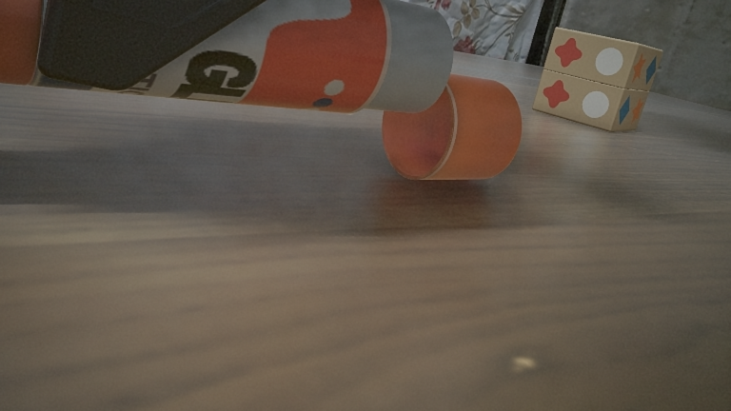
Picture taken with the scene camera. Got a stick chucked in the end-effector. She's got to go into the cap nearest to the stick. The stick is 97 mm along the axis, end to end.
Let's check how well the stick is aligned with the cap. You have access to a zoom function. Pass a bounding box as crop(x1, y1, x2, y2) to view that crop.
crop(140, 0, 540, 400)
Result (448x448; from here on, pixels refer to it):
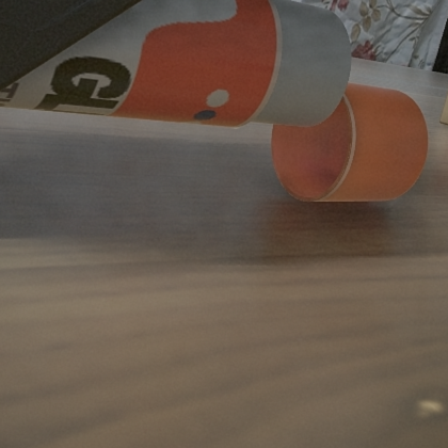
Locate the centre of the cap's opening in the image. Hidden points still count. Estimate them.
[308, 140]
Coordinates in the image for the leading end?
[310, 68]
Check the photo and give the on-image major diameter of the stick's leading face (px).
120 px
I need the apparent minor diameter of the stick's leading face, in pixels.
75 px
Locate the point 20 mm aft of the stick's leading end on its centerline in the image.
[230, 55]
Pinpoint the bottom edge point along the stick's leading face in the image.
[303, 126]
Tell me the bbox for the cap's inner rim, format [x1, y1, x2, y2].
[273, 81, 348, 197]
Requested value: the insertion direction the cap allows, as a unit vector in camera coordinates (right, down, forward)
[0.81, -0.02, 0.59]
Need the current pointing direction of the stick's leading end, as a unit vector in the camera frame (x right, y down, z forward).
[0.80, -0.02, 0.59]
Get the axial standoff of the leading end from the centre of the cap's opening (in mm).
6.5 mm
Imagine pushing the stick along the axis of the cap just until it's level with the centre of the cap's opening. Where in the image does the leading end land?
[333, 71]
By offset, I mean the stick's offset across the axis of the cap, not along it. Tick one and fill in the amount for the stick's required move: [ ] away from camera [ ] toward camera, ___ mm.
Away from camera, 5.4 mm
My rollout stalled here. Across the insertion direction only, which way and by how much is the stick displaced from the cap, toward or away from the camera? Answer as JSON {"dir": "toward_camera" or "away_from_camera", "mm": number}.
{"dir": "toward_camera", "mm": 5.4}
